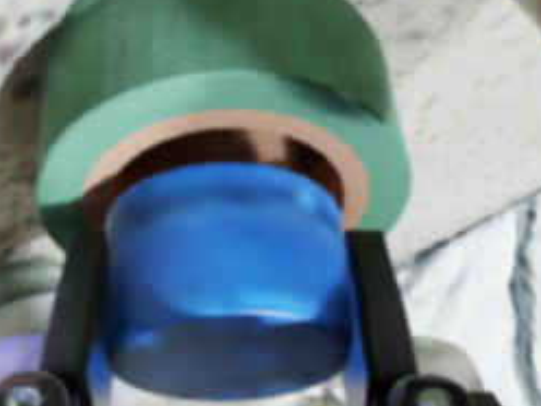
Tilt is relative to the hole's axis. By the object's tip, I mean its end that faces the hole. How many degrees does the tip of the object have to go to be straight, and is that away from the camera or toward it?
6°, away from the camera
